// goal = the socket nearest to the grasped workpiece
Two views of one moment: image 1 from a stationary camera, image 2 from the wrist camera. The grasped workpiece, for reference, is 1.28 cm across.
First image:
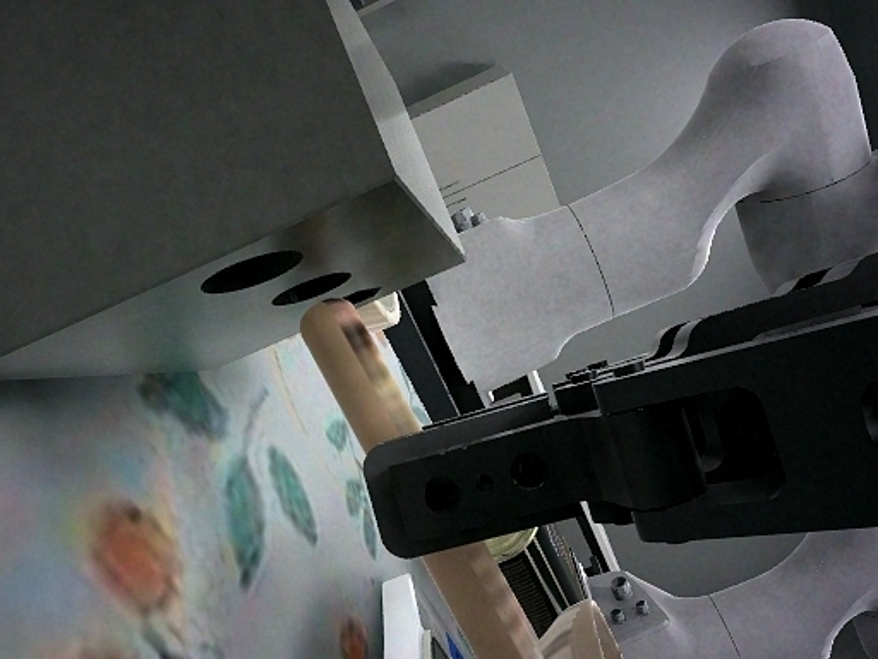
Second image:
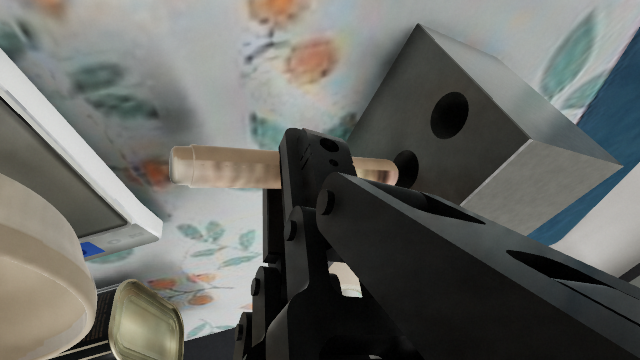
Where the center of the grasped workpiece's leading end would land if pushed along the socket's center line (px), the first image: (314, 293)
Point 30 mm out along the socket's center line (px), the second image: (342, 159)
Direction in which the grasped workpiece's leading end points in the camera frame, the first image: [-0.49, -0.86, 0.12]
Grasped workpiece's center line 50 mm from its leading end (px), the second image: (285, 170)
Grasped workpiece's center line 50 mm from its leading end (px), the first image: (434, 515)
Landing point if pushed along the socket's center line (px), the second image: (397, 175)
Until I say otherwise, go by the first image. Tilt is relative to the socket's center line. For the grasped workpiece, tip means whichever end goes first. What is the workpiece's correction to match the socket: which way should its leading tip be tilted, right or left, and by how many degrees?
Right, 7 degrees
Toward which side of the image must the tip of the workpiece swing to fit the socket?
Right
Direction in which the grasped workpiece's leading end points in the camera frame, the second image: [0.85, 0.03, 0.53]
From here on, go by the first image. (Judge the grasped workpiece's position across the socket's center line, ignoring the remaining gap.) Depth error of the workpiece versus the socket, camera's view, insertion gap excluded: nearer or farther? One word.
farther
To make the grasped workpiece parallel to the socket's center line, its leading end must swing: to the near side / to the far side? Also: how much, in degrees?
Near side, 3 deg
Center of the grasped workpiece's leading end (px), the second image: (392, 175)
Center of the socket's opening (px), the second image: (403, 170)
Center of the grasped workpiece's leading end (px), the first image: (319, 305)
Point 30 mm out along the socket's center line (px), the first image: (364, 425)
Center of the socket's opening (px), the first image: (311, 289)
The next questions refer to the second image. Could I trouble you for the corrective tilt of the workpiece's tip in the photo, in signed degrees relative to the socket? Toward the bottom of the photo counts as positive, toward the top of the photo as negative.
+5°
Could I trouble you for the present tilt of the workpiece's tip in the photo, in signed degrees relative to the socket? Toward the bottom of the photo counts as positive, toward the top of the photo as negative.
-5°
